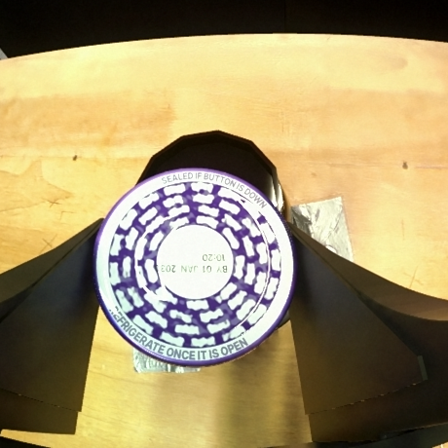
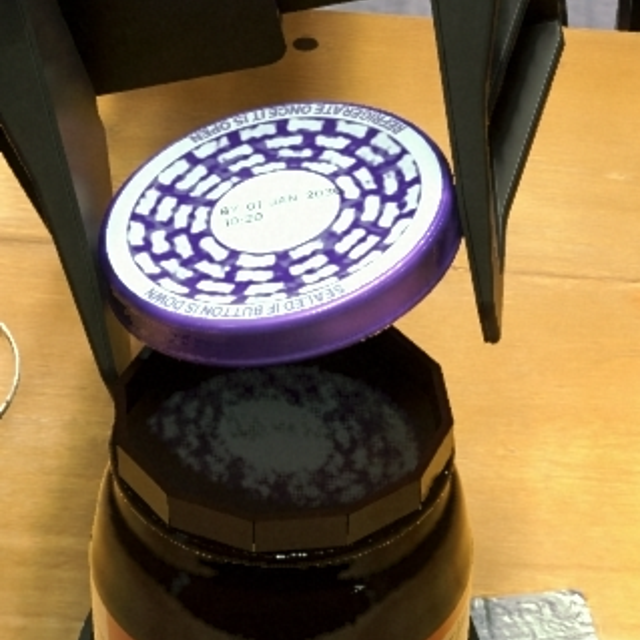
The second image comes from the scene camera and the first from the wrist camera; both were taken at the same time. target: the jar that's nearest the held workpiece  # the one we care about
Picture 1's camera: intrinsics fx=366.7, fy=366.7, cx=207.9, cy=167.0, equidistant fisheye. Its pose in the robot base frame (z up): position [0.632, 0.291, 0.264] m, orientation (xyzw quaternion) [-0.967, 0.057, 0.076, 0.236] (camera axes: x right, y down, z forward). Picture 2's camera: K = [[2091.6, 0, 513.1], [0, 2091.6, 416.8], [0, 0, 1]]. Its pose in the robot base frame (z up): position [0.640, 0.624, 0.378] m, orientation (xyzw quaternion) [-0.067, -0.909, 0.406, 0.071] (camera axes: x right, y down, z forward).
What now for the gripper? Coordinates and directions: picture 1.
Tilt the held workpiece's back end 13° to the left, pivoting on its leading end. Move the held workpiece 0.9 mm to the right and 30.4 mm toward the top of the picture. Then guide it straight on.

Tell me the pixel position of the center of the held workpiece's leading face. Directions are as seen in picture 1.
(194, 266)

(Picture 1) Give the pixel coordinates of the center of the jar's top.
(204, 195)

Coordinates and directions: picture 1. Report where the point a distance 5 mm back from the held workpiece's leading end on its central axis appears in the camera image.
(194, 263)

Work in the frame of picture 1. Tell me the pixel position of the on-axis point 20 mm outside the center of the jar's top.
(193, 173)

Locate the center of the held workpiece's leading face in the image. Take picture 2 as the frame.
(284, 245)

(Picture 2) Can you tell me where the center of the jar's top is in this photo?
(283, 402)

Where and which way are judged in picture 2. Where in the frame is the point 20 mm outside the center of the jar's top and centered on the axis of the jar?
(283, 314)

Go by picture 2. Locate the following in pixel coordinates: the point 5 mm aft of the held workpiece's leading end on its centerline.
(278, 224)

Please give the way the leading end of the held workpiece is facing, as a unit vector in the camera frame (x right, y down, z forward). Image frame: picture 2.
[0.14, 0.72, 0.68]

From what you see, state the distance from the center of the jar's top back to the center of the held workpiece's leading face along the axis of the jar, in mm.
11.7

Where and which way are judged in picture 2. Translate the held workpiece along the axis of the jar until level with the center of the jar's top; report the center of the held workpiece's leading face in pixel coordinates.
(284, 295)

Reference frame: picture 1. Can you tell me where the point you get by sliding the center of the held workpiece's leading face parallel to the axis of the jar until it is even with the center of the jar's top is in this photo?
(201, 273)
